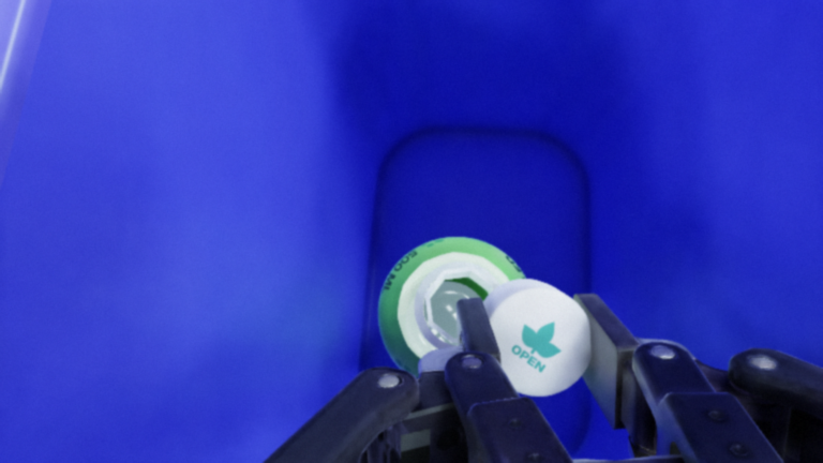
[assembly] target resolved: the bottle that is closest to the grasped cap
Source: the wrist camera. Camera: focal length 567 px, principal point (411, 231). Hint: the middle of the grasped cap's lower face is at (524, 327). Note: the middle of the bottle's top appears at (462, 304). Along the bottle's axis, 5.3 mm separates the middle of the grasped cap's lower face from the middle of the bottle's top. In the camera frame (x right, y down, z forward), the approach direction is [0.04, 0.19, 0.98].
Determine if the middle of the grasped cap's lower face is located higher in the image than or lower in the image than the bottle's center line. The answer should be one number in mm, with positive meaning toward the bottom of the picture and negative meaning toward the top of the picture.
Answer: 7.5

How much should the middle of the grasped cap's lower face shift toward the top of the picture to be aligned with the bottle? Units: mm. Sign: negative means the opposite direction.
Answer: 7.5

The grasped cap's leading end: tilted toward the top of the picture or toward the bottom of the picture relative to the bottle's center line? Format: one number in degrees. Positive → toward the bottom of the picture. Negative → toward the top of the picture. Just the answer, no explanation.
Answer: -12

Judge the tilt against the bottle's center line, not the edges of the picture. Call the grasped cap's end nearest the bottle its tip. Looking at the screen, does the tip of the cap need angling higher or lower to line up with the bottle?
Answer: Lower
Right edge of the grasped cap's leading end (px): (573, 327)
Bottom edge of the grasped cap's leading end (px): (524, 376)
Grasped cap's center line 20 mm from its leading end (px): (538, 341)
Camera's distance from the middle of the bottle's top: 18.2 cm
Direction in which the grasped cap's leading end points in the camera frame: [0.01, -0.02, 1.00]
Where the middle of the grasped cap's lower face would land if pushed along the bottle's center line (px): (521, 328)
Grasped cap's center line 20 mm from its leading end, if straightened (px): (536, 326)
